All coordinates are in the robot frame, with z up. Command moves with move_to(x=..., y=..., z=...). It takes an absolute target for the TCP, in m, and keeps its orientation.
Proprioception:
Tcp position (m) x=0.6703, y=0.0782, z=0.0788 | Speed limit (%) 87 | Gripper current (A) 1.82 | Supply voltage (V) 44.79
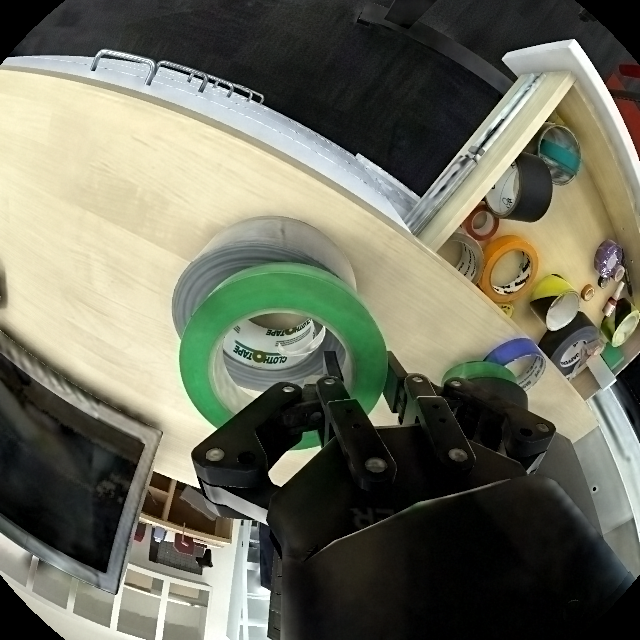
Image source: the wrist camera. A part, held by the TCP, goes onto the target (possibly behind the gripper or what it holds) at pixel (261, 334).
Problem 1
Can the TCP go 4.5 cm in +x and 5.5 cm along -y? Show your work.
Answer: Now at x=0.6703, y=0.0782, z=0.0788
Move by x=0.0450, y=-0.0550, z=0.0000
x: 0.6703 + 0.0450 = 0.7153
y: 0.0782 - 0.0550 = 0.0232
z: 0.0788 + 0.0000 = 0.0788
So: move_to(x=0.7153, y=0.0232, z=0.0788)
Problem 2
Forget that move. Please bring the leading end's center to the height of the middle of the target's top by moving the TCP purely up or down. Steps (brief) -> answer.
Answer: Now at x=0.6703, y=0.0782, z=0.0788
Move by x=0.0000, y=0.0000, z=-0.0261
x: 0.6703 + 0.0000 = 0.6703
y: 0.0782 + 0.0000 = 0.0782
z: 0.0788 - 0.0261 = 0.0527
So: move_to(x=0.6703, y=0.0782, z=0.0527)
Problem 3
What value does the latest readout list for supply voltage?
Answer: 44.79 V
